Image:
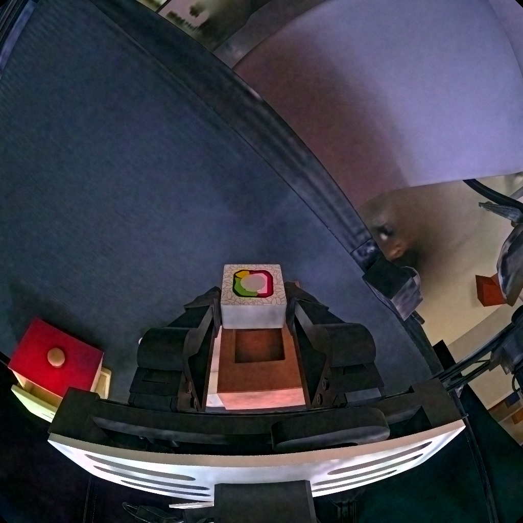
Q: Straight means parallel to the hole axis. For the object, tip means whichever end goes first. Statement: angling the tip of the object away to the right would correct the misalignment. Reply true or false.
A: true
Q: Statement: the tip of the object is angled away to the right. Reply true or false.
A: false
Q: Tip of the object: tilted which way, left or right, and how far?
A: 7° to the left
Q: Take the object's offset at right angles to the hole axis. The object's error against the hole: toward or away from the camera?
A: Away
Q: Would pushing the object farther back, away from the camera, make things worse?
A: Yes
